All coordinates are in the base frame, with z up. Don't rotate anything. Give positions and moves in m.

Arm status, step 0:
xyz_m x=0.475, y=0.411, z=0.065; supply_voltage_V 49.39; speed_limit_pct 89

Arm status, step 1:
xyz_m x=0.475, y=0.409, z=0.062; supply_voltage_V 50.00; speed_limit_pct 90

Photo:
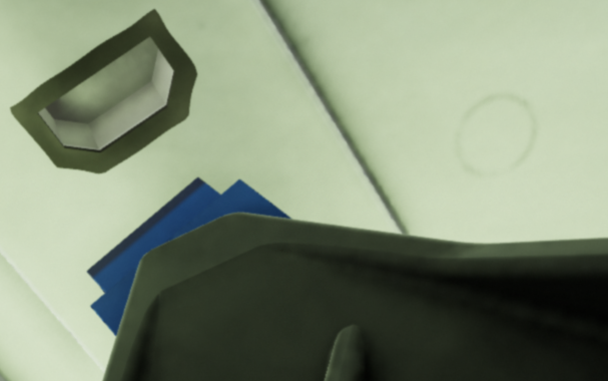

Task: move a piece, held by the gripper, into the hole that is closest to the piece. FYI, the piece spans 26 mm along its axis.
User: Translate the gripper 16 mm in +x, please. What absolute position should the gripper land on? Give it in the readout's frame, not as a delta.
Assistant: x=0.491, y=0.409, z=0.062
